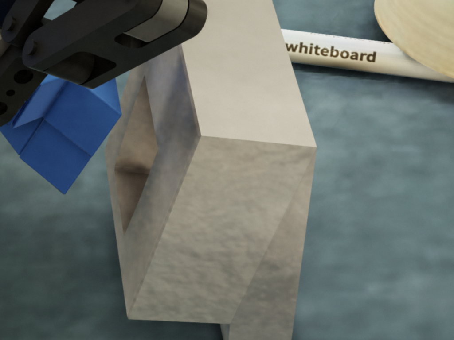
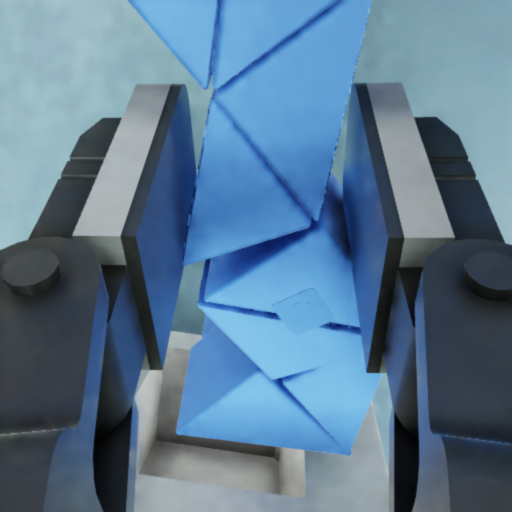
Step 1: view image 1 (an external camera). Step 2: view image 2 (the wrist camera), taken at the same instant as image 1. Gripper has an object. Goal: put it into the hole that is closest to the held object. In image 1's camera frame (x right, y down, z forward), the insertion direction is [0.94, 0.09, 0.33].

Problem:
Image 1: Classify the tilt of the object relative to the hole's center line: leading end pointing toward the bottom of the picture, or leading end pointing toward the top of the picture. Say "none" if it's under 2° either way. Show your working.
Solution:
Leading end at [90, 126]
20 mm back along its center line: [43, 111]
If it were straight, that would be at [38, 121]
The difference has a component of 10.0 px toward the top of the picture
At about 2.66 px/mm, that's 10.0 / 2.66 = 3.8 mm
Its rear end leans asin(3.8 / 20) = 11° that way, so its leading end points toward the bottom of the picture
So: down
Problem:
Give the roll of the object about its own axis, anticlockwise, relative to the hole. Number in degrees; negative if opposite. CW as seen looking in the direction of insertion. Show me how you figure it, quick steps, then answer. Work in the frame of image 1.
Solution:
Across its leading end, its midline runs from [62, 167] to [119, 84]
Matched to the hole, that would run from [61, 165] to [119, 85]
So it's rolled about 2° anticlockwise
So: 2
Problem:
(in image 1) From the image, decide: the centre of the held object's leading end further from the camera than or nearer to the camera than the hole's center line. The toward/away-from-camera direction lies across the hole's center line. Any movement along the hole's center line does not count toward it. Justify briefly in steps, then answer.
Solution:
Image 1: leading end at [90, 126], hole at [134, 158]
Image 2: leading end at [271, 361], hole at [218, 409]
Let g be the gap along the axis, d the offset away from image 1's camera, and s the offset downward in image 1
s ≈ -10.4 mm
In image 1 it looks 17.9 mm out along the axis: 0.97 g + 0.25 d = 17.9
In image 2 it looks 10.0 mm across the axis (right is positive): 0.74 d - 0.68 s = 10.0
Solving: g = 17.4 mm, d = 4.0 mm
So: further
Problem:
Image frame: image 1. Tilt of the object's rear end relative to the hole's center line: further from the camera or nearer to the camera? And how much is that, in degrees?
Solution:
12° nearer
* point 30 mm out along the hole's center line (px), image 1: [57, 151]
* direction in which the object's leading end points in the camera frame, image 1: [0.82, 0.26, 0.50]
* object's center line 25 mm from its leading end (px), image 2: [287, 271]
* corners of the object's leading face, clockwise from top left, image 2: [209, 286], [337, 300], [353, 459], [183, 442]
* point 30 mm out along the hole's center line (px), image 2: [234, 294]
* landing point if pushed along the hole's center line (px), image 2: [260, 427]
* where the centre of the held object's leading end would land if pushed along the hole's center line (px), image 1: [134, 131]
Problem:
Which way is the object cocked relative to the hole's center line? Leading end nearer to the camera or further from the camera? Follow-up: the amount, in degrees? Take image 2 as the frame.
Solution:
16° further
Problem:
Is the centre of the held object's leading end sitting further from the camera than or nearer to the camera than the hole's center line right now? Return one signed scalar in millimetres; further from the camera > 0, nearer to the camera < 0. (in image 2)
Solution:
-4.5
